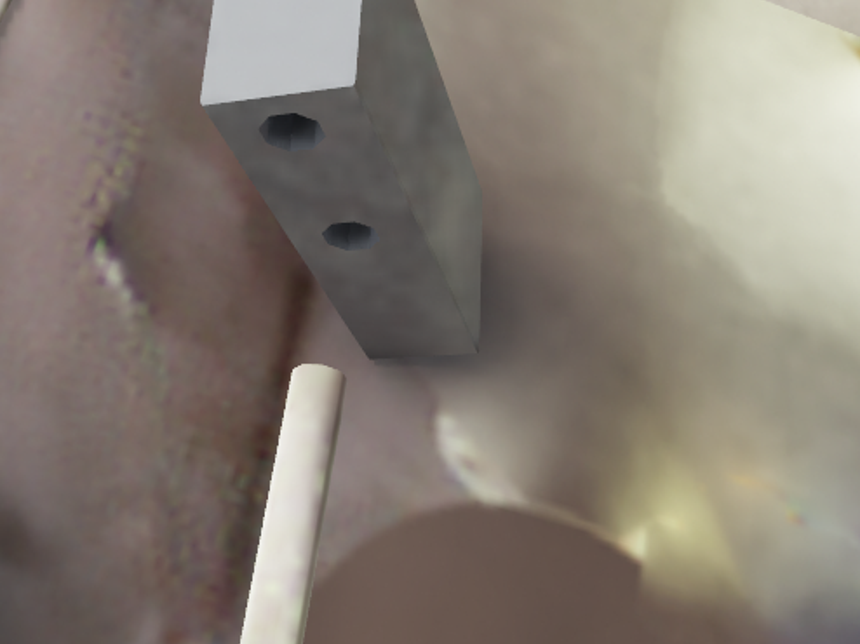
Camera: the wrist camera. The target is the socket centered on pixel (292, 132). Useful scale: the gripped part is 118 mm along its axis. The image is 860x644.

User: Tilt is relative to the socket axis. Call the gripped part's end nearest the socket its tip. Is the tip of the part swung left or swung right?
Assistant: It's swung right.
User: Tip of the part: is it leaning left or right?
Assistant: Right.
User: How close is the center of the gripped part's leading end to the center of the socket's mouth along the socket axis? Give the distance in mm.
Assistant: 33.6 mm
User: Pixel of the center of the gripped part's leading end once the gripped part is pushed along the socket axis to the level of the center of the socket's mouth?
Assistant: (342, 94)
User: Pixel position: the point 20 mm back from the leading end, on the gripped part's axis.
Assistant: (284, 572)
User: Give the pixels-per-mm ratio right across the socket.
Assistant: 8.6
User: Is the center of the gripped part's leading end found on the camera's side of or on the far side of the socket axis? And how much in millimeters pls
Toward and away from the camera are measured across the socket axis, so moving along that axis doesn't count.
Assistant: camera's side, 8.2 mm
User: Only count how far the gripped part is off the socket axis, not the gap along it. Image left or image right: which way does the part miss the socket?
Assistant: Image right
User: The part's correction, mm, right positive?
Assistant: -5.3 mm
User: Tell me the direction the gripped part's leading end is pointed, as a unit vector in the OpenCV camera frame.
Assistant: [0.17, -0.91, 0.38]
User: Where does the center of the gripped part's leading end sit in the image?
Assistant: (320, 375)
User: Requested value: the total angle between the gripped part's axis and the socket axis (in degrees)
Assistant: 5°
